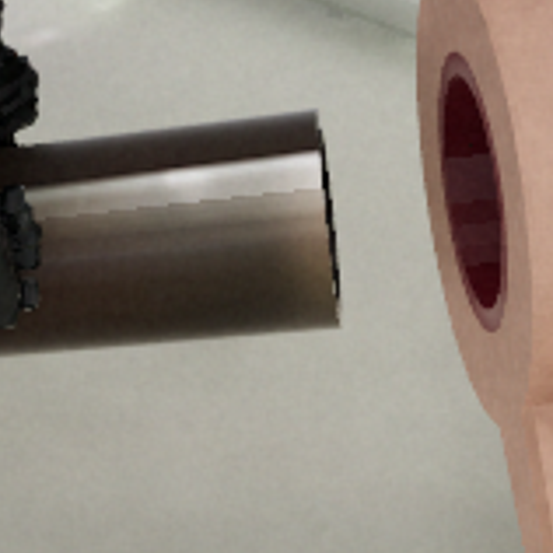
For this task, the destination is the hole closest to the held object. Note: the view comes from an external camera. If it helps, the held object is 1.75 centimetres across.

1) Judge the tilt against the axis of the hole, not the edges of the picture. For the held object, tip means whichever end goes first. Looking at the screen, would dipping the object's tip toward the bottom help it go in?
No
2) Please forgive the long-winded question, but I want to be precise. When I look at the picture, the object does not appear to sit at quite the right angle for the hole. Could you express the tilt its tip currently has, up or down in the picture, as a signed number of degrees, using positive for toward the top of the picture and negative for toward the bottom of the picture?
-2°
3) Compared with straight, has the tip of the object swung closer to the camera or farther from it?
closer
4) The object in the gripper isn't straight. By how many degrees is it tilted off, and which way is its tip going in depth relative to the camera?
13°, tip toward the camera
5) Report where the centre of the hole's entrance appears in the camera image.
(472, 192)
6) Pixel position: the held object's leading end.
(329, 218)
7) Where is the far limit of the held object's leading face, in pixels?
(334, 218)
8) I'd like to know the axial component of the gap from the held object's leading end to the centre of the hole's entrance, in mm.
12 mm
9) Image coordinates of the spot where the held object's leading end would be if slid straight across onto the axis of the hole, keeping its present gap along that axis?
(328, 212)
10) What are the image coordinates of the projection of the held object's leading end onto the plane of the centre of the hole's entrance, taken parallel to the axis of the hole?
(473, 198)
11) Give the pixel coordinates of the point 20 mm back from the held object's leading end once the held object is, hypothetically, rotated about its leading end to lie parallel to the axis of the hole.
(79, 253)
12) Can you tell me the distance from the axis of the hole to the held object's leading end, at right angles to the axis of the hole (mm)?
1 mm
